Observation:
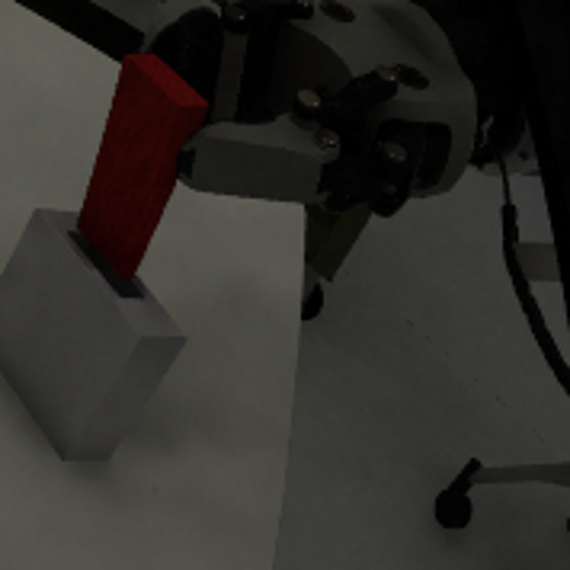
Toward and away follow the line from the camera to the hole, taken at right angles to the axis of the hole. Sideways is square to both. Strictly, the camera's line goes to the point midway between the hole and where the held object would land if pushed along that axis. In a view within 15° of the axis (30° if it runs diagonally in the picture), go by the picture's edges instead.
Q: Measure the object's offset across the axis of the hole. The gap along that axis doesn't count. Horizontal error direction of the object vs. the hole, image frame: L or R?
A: L

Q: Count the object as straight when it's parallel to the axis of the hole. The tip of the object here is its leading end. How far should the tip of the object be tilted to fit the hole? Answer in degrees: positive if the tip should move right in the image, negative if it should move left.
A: -7°

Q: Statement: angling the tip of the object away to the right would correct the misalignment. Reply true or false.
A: false

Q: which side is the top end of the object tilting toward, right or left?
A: left
